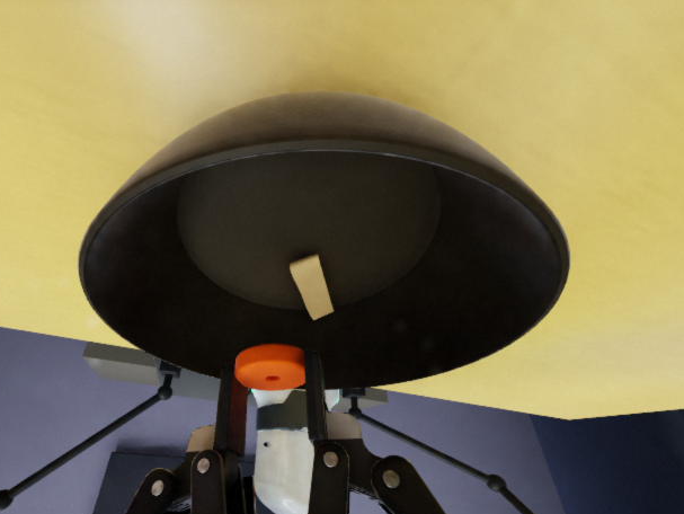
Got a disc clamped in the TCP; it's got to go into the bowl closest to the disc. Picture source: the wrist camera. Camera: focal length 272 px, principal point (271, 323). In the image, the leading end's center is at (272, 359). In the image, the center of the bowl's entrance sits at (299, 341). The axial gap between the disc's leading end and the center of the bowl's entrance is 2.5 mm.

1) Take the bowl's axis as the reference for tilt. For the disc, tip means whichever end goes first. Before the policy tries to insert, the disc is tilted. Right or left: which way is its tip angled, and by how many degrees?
Left, 5 degrees
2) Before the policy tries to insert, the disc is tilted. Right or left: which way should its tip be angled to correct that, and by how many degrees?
Right, 5 degrees
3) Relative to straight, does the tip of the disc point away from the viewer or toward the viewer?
away
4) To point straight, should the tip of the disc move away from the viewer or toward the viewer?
toward
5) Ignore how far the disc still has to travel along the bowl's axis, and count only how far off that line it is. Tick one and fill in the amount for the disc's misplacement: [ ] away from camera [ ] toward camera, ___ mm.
Away from camera, 18 mm
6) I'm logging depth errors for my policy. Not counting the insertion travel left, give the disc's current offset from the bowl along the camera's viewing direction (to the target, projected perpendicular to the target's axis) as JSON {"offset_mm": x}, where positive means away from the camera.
{"offset_mm": 18}
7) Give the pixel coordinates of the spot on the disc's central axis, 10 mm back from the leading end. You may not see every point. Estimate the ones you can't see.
(272, 378)
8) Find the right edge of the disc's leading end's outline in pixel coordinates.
(309, 358)
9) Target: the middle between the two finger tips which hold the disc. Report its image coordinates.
(273, 366)
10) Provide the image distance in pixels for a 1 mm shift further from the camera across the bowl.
0.9
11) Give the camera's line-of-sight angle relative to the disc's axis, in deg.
65
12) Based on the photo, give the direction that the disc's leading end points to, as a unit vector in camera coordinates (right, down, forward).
[-0.01, -0.84, 0.54]
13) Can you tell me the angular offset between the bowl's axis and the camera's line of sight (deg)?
66
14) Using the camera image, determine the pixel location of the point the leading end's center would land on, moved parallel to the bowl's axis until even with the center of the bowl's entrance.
(272, 354)
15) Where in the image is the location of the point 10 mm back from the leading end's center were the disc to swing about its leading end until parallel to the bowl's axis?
(271, 379)
